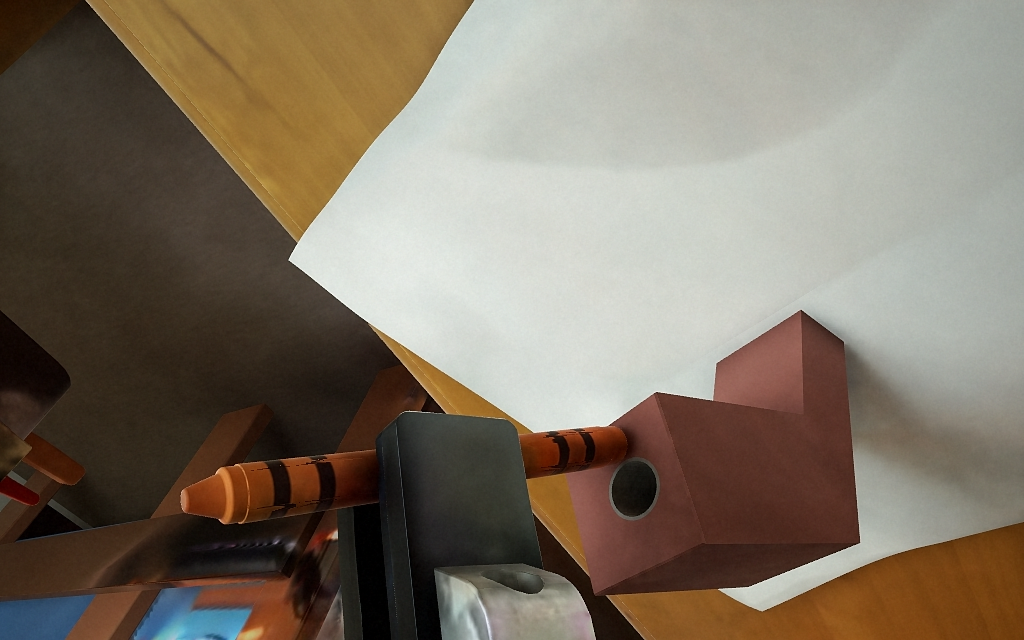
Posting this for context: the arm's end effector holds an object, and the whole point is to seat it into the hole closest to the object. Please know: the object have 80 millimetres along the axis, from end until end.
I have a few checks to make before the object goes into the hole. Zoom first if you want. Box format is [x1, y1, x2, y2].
[520, 320, 750, 550]
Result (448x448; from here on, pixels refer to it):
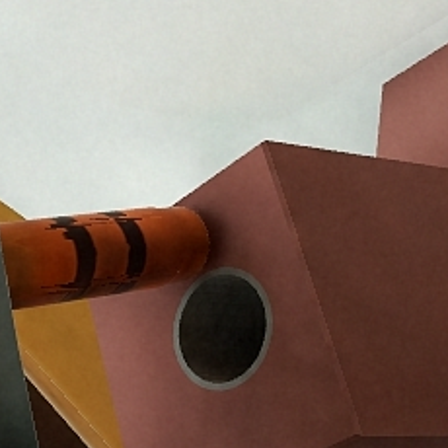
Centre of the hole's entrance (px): (220, 328)
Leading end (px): (180, 243)
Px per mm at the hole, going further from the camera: 7.2
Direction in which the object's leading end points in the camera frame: [0.78, 0.01, 0.62]
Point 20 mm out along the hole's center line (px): (60, 320)
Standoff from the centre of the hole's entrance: 0.11 cm
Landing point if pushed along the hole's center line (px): (188, 244)
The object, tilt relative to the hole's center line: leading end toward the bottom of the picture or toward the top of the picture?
Up
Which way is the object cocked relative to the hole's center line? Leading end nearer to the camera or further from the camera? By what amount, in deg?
Further, 4 degrees
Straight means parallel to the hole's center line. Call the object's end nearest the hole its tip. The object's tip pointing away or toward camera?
away
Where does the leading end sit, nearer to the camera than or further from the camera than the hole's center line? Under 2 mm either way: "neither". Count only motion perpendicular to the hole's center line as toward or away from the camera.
Further
